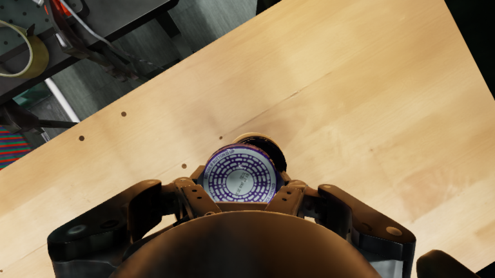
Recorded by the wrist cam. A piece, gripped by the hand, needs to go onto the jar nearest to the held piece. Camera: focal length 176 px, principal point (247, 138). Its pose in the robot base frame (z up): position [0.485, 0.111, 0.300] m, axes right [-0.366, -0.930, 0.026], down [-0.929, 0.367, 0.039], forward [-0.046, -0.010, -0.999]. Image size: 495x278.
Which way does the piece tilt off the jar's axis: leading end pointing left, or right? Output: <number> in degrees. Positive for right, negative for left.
-1
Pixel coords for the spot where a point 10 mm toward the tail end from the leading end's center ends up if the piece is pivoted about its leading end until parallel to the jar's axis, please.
(239, 181)
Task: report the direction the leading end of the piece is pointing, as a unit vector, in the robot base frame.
[0.16, -0.05, -0.99]
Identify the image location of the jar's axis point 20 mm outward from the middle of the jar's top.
(258, 174)
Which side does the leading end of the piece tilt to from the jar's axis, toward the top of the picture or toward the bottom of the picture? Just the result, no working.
Up
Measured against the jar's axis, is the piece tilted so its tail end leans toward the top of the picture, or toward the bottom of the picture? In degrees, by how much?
10° down
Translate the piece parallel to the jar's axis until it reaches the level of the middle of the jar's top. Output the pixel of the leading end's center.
(240, 175)
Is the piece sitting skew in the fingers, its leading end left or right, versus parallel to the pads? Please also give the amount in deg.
1° right
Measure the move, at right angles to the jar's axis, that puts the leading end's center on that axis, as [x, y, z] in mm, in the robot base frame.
[-0.6, -17.2, 0.0]
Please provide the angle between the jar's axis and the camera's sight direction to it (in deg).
13
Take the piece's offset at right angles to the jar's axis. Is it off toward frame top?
No
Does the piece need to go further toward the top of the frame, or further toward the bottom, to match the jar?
Further toward the top
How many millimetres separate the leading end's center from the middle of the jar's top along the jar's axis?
Unclear when looking along the axis: about 0 to 14 mm. A side view would settle it.
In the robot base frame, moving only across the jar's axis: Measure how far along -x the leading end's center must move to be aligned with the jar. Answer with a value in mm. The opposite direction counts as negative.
0.6
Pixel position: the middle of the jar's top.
(256, 169)
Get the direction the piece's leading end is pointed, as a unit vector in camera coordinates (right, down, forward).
[-0.04, -0.21, 0.98]
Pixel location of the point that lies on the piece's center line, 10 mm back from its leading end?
(239, 183)
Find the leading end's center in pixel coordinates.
(240, 178)
